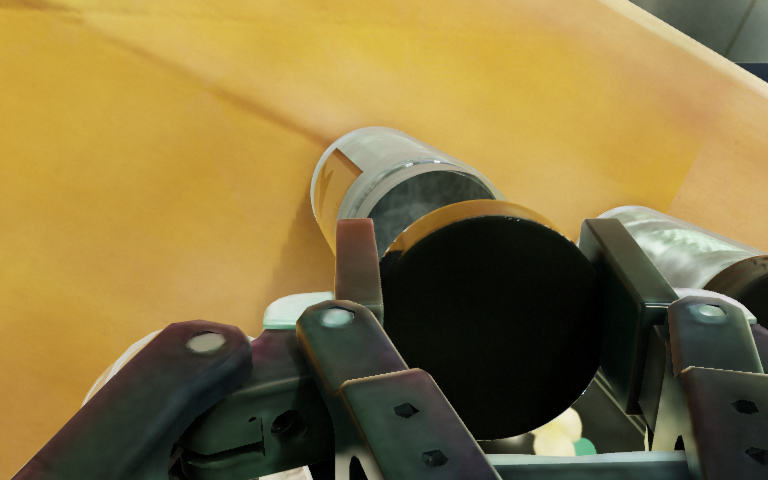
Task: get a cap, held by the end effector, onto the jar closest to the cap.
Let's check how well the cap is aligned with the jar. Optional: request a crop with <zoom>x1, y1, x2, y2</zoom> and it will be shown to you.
<zoom>190, 30, 640, 480</zoom>
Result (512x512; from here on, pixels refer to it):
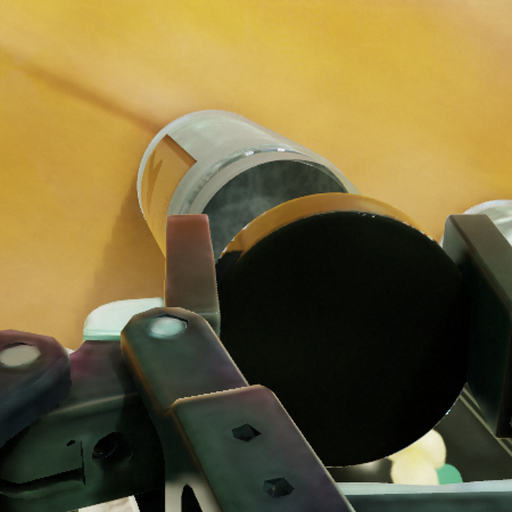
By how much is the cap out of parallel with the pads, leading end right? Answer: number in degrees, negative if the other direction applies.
0
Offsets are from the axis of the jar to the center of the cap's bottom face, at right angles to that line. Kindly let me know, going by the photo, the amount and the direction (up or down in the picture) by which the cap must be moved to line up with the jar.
Up, 4.3 mm
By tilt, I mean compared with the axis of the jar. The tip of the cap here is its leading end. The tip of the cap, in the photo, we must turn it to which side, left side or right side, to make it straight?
left
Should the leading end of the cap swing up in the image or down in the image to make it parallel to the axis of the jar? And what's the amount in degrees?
3° down
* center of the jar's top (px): [277, 247]
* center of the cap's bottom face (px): [329, 317]
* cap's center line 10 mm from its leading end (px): [339, 338]
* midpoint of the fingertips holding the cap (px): [324, 262]
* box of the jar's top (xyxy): [190, 160, 360, 332]
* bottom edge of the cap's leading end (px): [325, 433]
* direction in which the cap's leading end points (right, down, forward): [-0.05, -0.28, 0.96]
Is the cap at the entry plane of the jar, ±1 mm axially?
no
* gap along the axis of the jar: 34.4 mm
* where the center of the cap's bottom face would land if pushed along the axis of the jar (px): [282, 267]
